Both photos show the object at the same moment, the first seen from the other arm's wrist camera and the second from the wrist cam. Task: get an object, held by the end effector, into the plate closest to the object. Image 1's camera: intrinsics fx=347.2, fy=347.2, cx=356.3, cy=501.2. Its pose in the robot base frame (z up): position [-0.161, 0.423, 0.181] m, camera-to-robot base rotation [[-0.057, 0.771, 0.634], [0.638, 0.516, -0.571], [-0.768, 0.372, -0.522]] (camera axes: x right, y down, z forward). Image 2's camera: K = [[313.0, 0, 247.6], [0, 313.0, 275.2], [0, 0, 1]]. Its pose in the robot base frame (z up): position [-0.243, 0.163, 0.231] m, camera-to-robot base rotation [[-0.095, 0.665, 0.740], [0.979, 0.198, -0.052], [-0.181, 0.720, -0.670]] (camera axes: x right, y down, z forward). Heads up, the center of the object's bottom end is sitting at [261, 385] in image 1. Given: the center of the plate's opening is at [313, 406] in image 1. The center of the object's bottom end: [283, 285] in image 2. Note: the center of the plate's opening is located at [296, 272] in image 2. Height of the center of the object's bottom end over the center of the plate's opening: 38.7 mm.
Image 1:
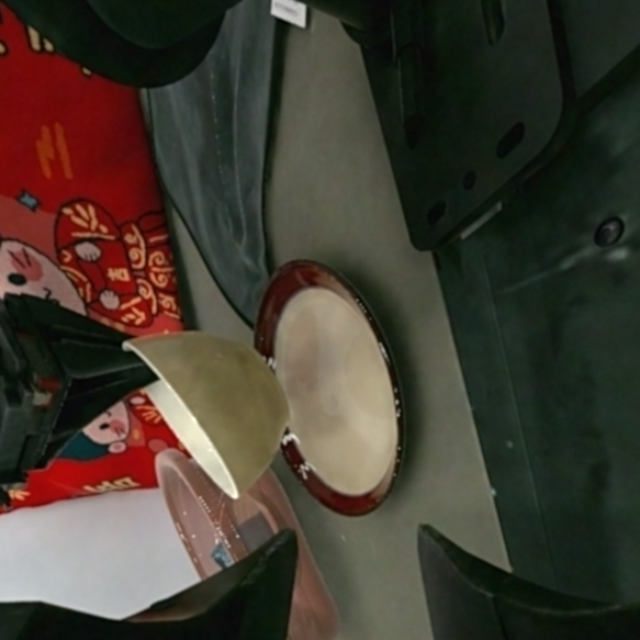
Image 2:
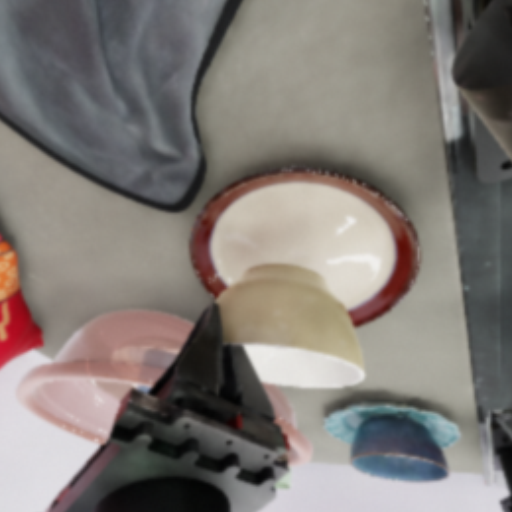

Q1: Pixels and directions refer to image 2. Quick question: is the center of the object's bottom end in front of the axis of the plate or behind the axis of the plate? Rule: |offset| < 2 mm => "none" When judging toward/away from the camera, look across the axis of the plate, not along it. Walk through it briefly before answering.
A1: Image 2: leading end at [283, 285], plate at [296, 272]
Image 1: leading end at [261, 385], plate at [313, 406]
Let g be the gap along the axis, d the offset away from image 2's camera, and s the offset to the right in image 2
s ≈ -10.1 mm
In image 2 it looks 11.6 mm out along the axis: 0.72 g + 0.7 d + 0.02 s = 11.6
In image 1 it looks -25.1 mm across the axis (down is positive): 0.93 d + 0.38 s = -25.1
Solving: g = 38.6 mm, d = -22.9 mm
So: In front
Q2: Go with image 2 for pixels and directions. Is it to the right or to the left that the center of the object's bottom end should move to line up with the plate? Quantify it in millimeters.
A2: 10.1 mm right
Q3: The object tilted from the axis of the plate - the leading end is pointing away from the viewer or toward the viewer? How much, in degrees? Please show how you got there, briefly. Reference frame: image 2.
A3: If it were straight, the object would be seen about 48° from end-on
It's seen about 64° from end-on
Its back end leans 64 - 48 = 16° away from the viewer, so its leading end points toward the viewer
So: 16° toward
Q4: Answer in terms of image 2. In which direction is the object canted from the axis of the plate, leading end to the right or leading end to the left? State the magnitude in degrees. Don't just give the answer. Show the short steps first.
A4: Leading end at [283, 285]
50 mm back along its center line: [277, 347]
If it were straight, that would be at [275, 339]
The difference has a component of 2.4 px to the right
At about 1.43 px/mm, that's 2.4 / 1.43 = 1.7 mm
Its back end leans asin(1.7 / 50) = 2° that way, so its leading end points to the left
So: 2° left
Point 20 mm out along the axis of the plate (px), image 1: [292, 412]
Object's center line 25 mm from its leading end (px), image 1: [233, 401]
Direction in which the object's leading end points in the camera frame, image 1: [0.72, -0.59, 0.38]
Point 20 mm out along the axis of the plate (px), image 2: [295, 288]
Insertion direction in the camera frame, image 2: [0.18, -0.72, 0.67]
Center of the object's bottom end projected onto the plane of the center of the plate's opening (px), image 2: [287, 252]
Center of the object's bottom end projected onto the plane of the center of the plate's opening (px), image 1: [303, 376]
